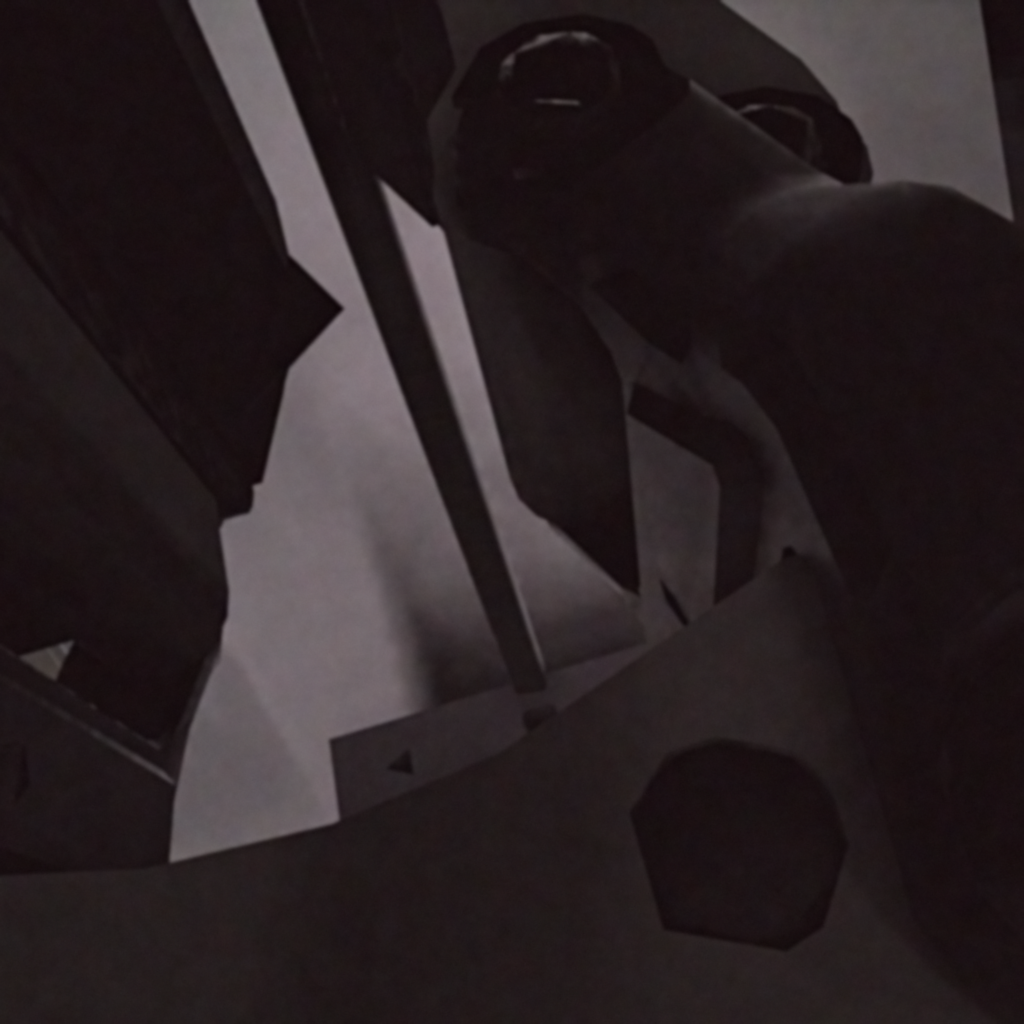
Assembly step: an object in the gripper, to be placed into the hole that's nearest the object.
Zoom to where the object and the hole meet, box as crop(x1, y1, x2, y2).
crop(470, 570, 700, 800)
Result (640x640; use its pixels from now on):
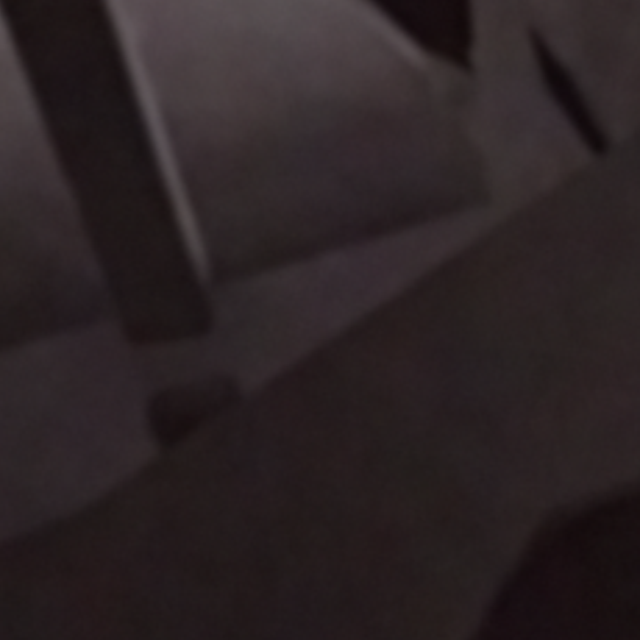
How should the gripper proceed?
Turn the object 7.9 degrees anticlockwise, as seen from its rear end. Then slide it straight in.
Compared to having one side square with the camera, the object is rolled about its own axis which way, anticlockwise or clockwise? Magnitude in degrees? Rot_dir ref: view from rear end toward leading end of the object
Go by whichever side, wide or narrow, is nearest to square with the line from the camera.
11.3 degrees clockwise
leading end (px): (169, 313)
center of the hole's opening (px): (198, 422)
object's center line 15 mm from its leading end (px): (121, 177)
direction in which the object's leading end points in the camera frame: [0.19, 0.61, 0.77]
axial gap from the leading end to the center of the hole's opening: 13.3 mm
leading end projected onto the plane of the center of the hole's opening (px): (206, 421)
